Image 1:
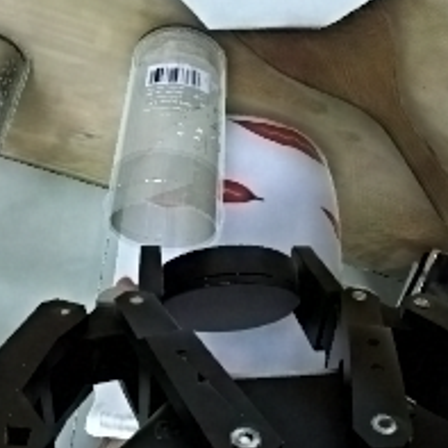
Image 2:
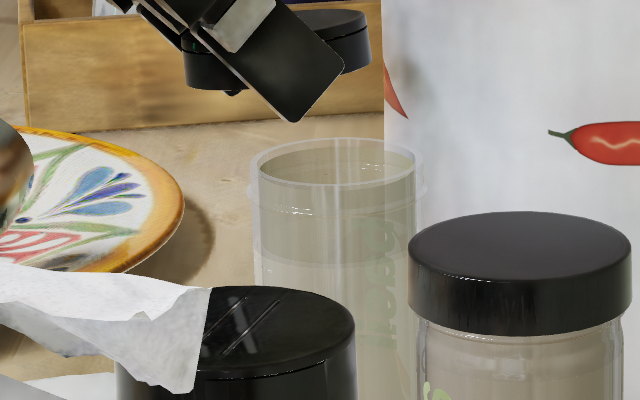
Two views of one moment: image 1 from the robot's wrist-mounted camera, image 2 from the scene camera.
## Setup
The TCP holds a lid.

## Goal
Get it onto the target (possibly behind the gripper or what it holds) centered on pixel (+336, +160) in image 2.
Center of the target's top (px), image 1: (161, 230)
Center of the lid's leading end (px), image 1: (225, 277)
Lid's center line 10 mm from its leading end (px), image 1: (227, 303)
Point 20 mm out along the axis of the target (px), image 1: (156, 278)
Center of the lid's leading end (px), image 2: (279, 71)
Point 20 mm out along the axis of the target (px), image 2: (333, 87)
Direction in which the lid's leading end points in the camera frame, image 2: [0.12, 0.97, 0.21]
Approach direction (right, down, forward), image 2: [0.03, 0.95, 0.30]
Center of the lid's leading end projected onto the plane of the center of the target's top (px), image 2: (281, 141)
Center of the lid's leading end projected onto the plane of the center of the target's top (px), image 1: (227, 228)
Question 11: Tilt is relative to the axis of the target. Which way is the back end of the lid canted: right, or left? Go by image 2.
It's canted left.
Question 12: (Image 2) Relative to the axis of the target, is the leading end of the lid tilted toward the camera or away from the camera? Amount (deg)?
5 degrees toward
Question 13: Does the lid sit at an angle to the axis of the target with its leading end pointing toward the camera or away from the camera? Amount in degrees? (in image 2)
5 degrees toward
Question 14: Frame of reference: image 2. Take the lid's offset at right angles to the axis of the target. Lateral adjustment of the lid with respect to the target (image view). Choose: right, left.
Right
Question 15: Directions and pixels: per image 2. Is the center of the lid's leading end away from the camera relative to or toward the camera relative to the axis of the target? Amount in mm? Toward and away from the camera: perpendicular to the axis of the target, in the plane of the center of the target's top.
21.2 mm away
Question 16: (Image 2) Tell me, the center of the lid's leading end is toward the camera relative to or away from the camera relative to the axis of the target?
Away
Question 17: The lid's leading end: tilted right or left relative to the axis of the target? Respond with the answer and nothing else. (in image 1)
Left
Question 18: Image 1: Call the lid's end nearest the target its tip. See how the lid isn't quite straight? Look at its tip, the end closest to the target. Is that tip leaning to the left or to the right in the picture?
Left
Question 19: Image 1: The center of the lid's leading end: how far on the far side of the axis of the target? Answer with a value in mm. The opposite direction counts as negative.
-5.6
